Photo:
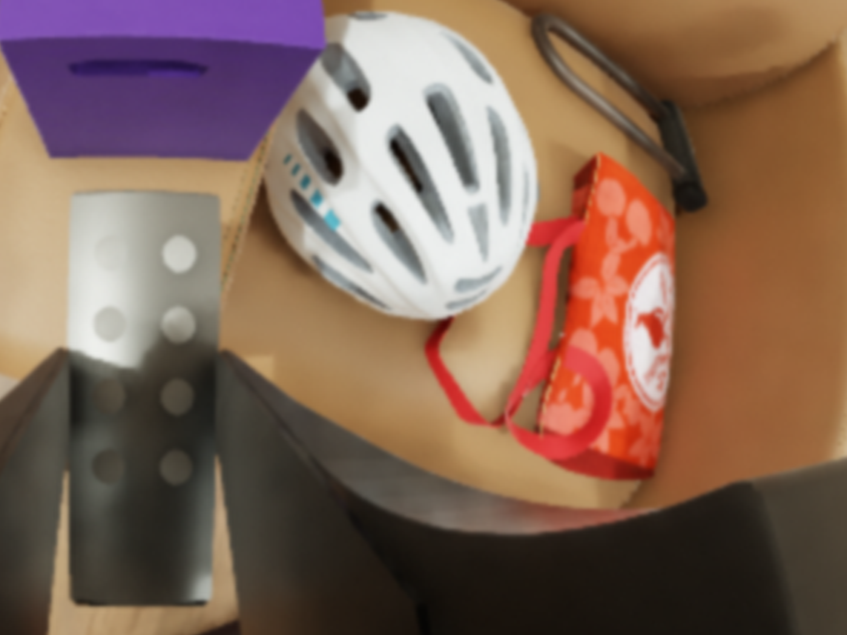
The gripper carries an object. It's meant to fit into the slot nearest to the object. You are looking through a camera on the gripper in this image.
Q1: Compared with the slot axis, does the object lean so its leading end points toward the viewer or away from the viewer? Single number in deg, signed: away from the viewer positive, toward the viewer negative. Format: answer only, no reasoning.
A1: 0.6
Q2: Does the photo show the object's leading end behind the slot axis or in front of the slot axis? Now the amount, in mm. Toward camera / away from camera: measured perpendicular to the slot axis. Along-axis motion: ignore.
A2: 4.8 mm in front
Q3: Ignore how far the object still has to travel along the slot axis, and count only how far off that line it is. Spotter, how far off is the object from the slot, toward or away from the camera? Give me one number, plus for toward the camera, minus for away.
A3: +4.8 mm
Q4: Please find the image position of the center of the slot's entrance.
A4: [137, 68]
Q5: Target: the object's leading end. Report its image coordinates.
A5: [145, 194]
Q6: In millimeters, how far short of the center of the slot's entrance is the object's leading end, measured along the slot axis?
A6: 33.1 mm
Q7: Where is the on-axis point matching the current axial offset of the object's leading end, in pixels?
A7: [136, 199]
